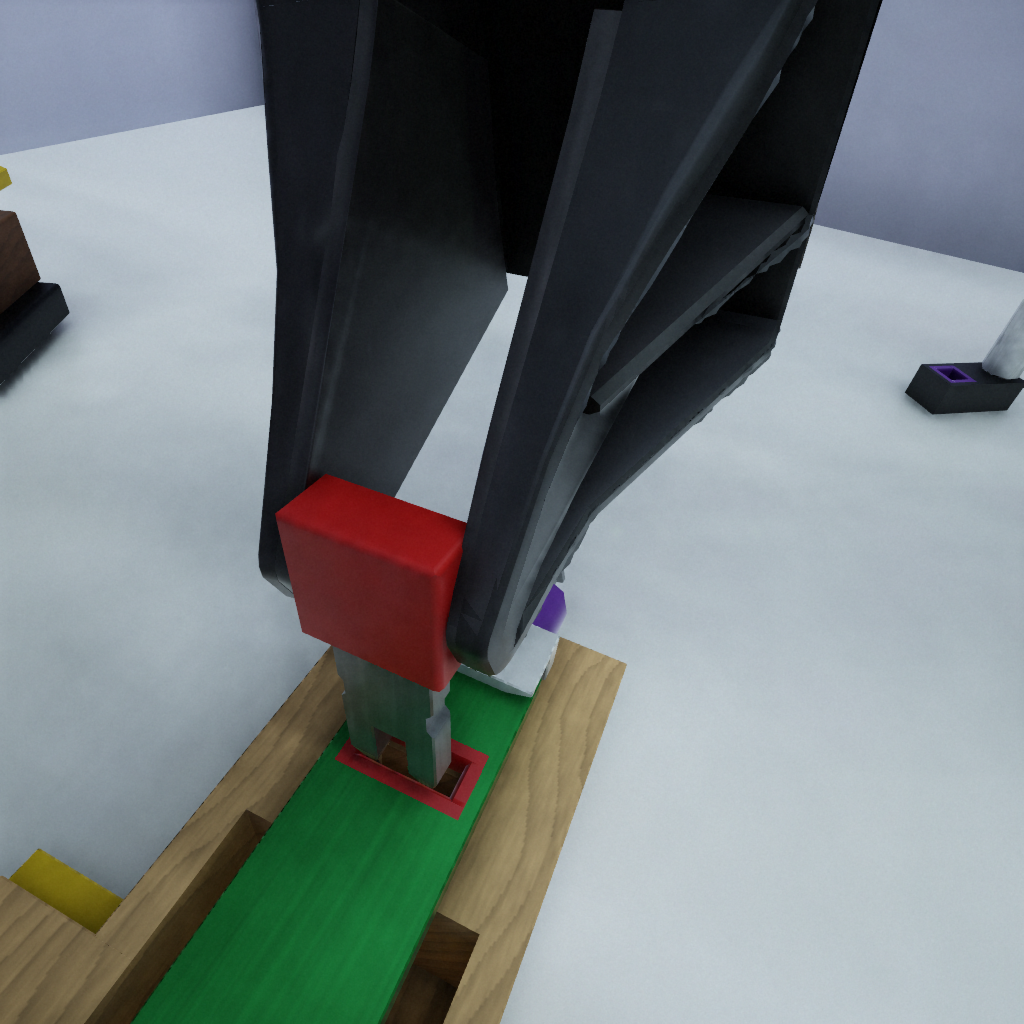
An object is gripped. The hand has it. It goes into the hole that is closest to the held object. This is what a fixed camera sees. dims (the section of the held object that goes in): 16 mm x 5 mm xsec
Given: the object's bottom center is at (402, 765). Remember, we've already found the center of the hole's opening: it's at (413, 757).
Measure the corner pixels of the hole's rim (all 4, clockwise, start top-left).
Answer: (378, 720), (468, 763), (450, 797), (357, 752)

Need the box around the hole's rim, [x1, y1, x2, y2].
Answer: [357, 720, 468, 797]

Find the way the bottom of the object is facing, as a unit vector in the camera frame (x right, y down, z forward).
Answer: [-0.05, 0.78, 0.62]

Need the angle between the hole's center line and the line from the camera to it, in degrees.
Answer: 27°

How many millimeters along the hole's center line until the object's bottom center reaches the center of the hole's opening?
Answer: 2.6 mm

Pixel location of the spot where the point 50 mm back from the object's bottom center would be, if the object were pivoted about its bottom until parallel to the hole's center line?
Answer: (400, 549)

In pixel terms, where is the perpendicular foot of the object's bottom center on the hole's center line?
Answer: (413, 750)

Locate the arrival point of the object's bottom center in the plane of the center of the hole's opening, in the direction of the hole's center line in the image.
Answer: (402, 772)

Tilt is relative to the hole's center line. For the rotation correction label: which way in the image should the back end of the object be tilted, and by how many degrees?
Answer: Right, 3°

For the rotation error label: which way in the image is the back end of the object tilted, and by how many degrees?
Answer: Left, 3°

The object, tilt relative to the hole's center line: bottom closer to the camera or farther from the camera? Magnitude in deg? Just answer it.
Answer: Closer, 4°

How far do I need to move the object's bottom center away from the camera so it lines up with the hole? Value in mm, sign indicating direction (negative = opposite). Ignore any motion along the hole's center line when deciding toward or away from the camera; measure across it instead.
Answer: +2.6

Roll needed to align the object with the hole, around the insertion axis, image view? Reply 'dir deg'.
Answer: ccw 3

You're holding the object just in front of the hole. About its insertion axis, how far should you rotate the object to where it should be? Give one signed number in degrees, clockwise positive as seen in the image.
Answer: -3°

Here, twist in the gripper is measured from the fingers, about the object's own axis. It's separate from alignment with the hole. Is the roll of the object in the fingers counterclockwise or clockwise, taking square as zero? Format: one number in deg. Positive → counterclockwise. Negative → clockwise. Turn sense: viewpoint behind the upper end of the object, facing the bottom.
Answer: -2
